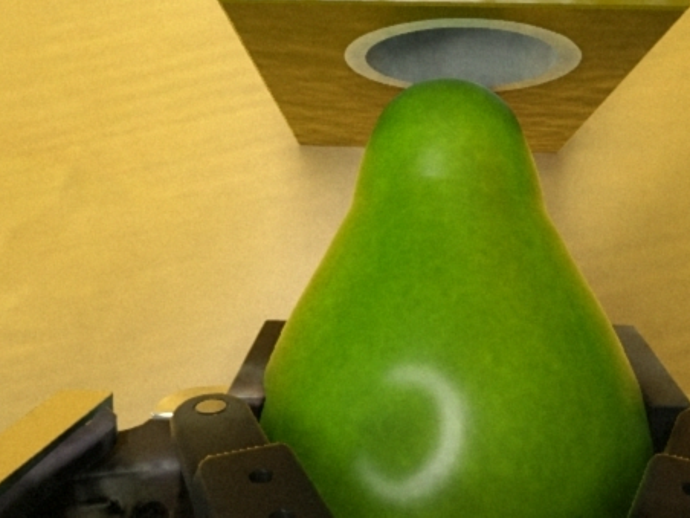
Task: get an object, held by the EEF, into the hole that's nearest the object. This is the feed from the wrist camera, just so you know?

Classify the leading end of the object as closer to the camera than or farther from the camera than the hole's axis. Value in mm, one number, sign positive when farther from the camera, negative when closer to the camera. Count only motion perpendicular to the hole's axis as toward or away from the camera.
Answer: 5.0

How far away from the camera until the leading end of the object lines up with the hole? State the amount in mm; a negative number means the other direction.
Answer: -5.0

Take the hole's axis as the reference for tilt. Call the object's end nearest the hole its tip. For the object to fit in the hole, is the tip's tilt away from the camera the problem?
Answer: Yes

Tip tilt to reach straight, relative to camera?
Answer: 8° toward the camera.
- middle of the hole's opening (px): [460, 60]
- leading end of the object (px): [446, 86]
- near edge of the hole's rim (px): [461, 26]
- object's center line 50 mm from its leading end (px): [446, 337]
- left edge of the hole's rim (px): [365, 60]
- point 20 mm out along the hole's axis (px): [460, 157]
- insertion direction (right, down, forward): [0.05, -0.96, 0.29]
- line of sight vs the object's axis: 65°
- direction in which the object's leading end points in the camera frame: [0.05, -0.90, 0.42]
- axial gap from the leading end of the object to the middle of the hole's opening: 4.1 mm
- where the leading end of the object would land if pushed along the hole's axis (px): [446, 68]
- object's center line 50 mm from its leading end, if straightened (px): [444, 339]
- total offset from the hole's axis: 5.8 mm
